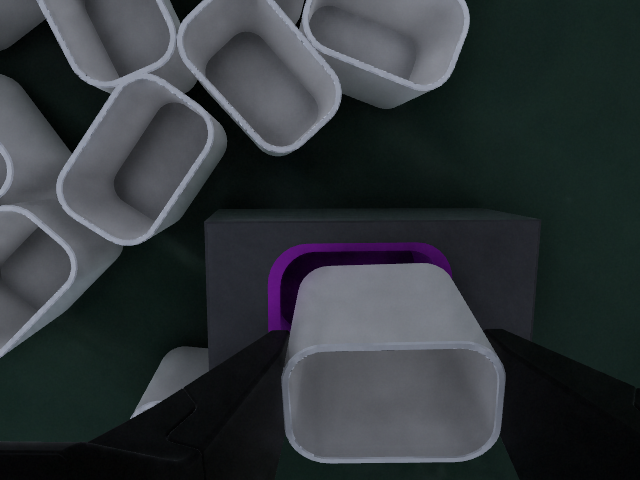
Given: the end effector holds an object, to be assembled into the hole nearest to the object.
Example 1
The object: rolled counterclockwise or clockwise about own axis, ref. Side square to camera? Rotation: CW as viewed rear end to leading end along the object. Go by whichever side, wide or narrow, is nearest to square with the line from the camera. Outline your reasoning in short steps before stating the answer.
Across its leading end, its midline runs from (299, 311) to (453, 307)
Square to the camera, that would run from (300, 321) to (453, 297)
So it's rolled about 8° clockwise
So: Clockwise
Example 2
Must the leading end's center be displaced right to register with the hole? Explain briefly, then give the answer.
Leading end at (375, 309), hole at (361, 305)
Gap along the axis ≈ 5.2 mm
Pushed straight in, it lands at (371, 304)
Its miss has a component of 10.1 px right
Scale that way ≈ 3.43 px/mm
Offset = 10.1 / 3.43 = 2.9 mm
So: No
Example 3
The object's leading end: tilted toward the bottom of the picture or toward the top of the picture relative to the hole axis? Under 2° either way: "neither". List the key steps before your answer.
Leading end at (375, 309)
30 mm back along its center line: (386, 371)
If it were straight, that would be at (407, 350)
The difference has a component of 20.7 px toward the bottom of the picture
At about 4.41 px/mm, that's 20.7 / 4.41 = 4.7 mm
Its rear end leans asin(4.7 / 30) = 9° that way, so its leading end points toward the top of the picture
So: Up
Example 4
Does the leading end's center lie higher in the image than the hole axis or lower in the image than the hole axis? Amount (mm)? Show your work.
Leading end at (375, 309), hole at (361, 305)
Gap along the axis ≈ 5.2 mm
Pushed straight in, it lands at (371, 304)
Its miss has a component of 0.4 px toward the top of the picture
Scale that way ≈ 3.38 px/mm
Offset = 0.4 / 3.38 = 0.1 mm
So: 0.1 mm higher
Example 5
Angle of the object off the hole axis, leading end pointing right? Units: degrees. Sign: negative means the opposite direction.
8
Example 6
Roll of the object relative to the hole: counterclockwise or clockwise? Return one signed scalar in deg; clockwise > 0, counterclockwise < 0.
-3
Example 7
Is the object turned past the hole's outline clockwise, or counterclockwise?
counterclockwise
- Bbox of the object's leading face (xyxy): [298, 261, 453, 353]
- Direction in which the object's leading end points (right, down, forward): [0.04, -0.30, 0.95]
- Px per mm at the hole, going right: 3.4
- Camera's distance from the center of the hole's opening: 13.8 cm
